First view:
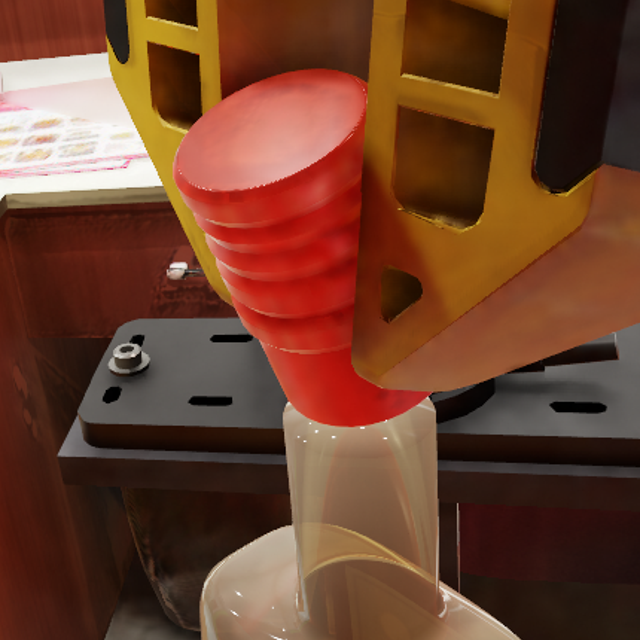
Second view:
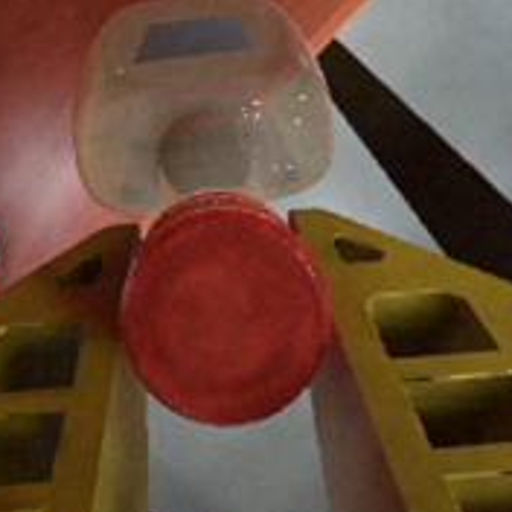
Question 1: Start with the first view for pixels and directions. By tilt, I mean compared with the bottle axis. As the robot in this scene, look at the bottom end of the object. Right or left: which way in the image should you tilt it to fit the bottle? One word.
left
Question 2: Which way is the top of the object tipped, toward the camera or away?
toward
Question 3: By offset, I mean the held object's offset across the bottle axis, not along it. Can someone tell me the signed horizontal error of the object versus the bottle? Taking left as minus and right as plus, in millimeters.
+1.3 mm
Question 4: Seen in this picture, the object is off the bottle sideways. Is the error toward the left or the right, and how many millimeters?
Toward the right, 1.3 mm
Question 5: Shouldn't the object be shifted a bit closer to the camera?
Yes
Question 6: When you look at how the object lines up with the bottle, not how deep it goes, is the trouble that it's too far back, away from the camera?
Yes
